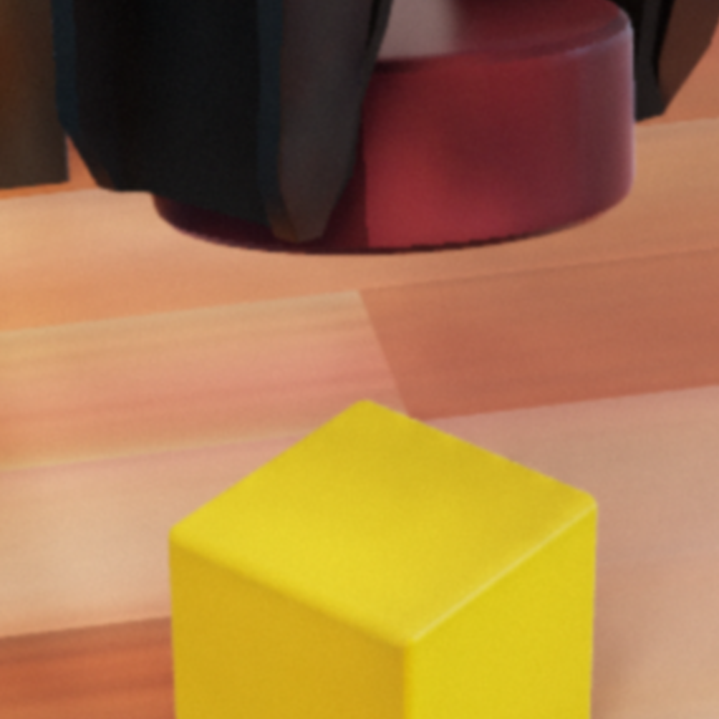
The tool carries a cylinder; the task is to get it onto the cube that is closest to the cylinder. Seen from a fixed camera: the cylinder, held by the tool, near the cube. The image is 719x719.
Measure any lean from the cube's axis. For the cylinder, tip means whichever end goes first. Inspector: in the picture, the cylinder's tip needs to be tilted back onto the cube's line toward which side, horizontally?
Left
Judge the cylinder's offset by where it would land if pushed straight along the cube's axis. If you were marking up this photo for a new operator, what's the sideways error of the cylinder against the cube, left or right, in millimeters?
Right, 1.1 mm
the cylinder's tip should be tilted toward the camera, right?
no
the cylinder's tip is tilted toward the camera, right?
yes
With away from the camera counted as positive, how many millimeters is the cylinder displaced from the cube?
-1.8 mm
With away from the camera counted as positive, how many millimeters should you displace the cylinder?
1.8 mm
